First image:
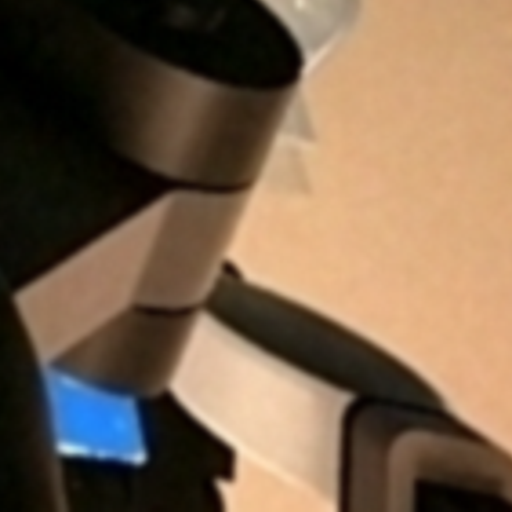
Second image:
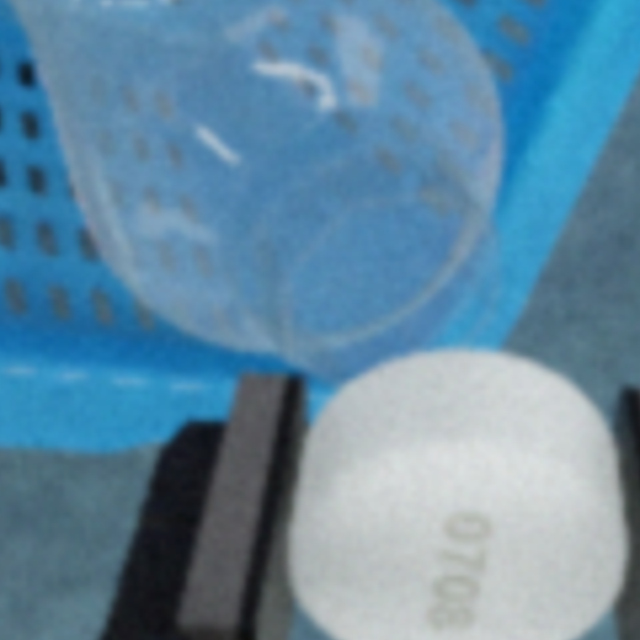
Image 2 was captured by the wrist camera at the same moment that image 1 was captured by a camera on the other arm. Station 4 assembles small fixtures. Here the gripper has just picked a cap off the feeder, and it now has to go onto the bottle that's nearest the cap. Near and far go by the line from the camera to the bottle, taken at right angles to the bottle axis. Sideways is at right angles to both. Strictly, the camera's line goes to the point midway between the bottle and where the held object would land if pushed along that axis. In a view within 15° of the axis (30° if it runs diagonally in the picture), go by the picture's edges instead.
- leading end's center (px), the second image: (460, 464)

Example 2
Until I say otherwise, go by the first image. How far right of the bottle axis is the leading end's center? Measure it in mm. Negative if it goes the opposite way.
8

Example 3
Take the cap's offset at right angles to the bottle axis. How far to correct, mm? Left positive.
8 mm
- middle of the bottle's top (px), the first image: (205, 177)
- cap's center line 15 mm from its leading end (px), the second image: (459, 562)
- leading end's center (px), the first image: (303, 336)
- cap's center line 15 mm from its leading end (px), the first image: (299, 433)
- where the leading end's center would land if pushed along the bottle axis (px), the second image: (395, 365)

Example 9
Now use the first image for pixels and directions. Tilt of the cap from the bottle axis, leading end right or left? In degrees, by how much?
right, 15.7°

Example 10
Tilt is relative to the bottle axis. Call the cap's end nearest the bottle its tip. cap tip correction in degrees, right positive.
-15.7

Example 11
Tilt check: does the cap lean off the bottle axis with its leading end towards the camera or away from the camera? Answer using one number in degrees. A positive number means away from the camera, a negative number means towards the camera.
-18.9

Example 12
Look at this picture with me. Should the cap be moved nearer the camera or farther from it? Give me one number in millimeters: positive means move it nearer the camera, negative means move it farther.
+7 mm
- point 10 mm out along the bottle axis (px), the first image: (223, 246)
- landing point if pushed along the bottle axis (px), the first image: (261, 191)
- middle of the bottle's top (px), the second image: (395, 296)
